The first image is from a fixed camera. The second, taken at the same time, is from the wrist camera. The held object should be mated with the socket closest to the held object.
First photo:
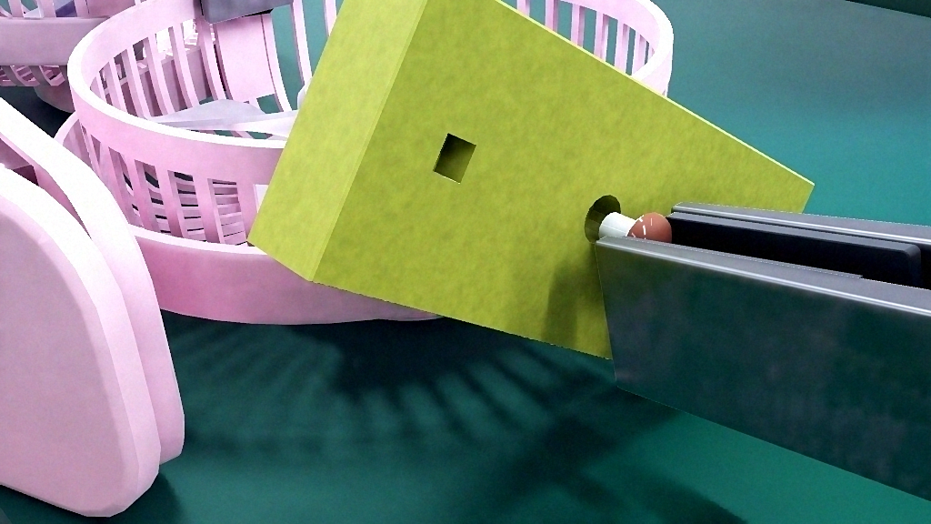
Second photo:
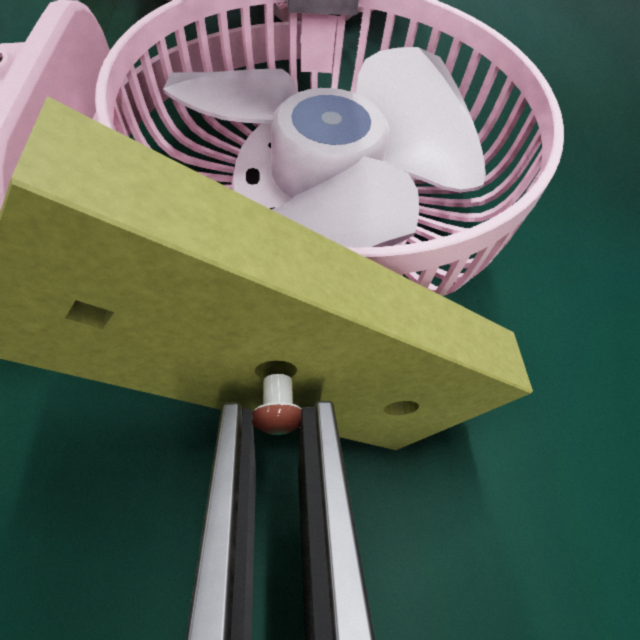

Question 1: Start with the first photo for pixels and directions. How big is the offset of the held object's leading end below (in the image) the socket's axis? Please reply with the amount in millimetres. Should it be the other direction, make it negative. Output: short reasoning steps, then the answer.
Leading end at [610, 228], socket at [602, 219]
Gap along the axis ≈ 1.8 mm
Pushed straight in, it lands at [604, 225]
Its miss has a component of 5.1 px toward the bottom of the picture
Scale that way ≈ 5.15 px/mm
Offset = 5.1 / 5.15 = 1.0 mm
Answer: 1.0

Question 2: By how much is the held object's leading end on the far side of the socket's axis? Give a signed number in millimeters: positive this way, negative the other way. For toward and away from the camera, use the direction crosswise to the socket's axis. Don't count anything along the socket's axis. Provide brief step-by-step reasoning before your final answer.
The first photo: leading end at [610, 228], socket at [602, 219]
The second photo: leading end at [277, 380], socket at [276, 370]
Let g be the gap along the axis, d the offset away from the first photo's camera, and s the offset downward in the first photo
s ≈ 1.0 mm
In the first photo it looks 2.2 mm out along the axis: 0.78 g + 0.63 d = 2.2
In the second photo it looks 0.4 mm across the axis (right is positive): 0.82 d - 0.57 s = 0.4
Solving: g = 1.9 mm, d = 1.2 mm
Answer: 1.2
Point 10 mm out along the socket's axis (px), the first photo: [640, 236]
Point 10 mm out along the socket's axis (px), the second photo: [276, 409]
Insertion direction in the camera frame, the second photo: [-0.06, -0.83, 0.56]
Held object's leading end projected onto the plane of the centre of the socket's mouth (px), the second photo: [277, 373]
